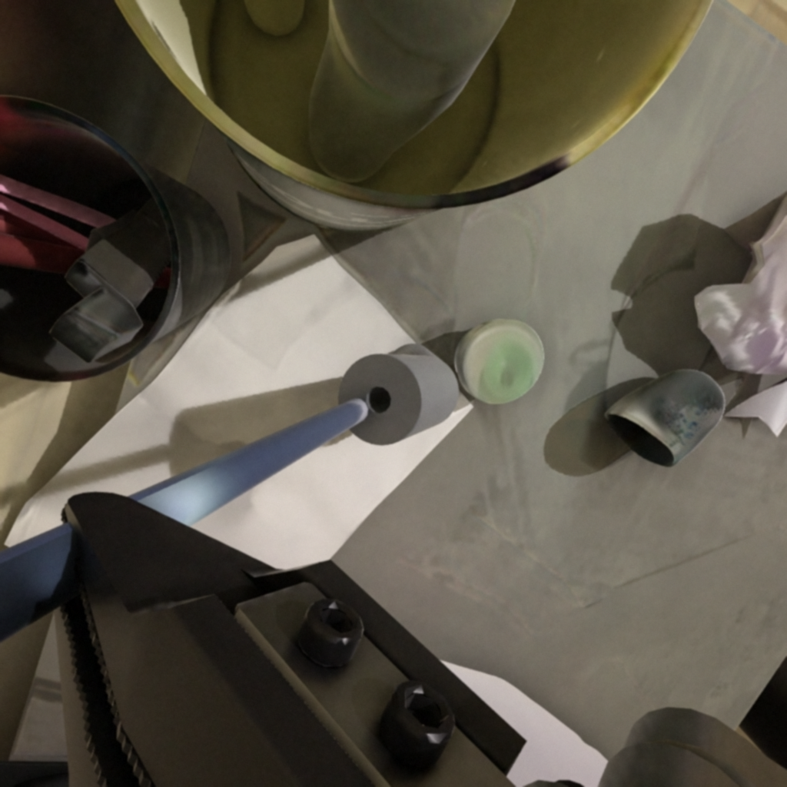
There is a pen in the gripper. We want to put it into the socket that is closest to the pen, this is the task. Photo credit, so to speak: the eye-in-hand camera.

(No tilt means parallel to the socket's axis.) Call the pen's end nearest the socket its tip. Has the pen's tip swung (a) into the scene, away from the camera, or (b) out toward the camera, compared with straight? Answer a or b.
a
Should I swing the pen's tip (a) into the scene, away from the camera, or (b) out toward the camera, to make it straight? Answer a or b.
b
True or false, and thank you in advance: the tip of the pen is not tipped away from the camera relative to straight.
False
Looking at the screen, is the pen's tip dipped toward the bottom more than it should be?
No
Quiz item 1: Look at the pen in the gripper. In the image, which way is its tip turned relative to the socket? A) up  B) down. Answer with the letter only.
A
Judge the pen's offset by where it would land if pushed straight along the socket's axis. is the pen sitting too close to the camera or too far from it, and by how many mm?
too far from the camera, 8 mm
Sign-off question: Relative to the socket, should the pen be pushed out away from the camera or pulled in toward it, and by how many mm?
In toward the camera, 8 mm
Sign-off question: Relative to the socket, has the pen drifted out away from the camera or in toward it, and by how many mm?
Out away from the camera, 8 mm
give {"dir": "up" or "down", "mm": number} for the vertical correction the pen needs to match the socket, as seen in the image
{"dir": "up", "mm": 2}
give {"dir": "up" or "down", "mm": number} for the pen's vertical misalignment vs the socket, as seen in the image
{"dir": "down", "mm": 2}
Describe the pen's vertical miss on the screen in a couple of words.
Too far down
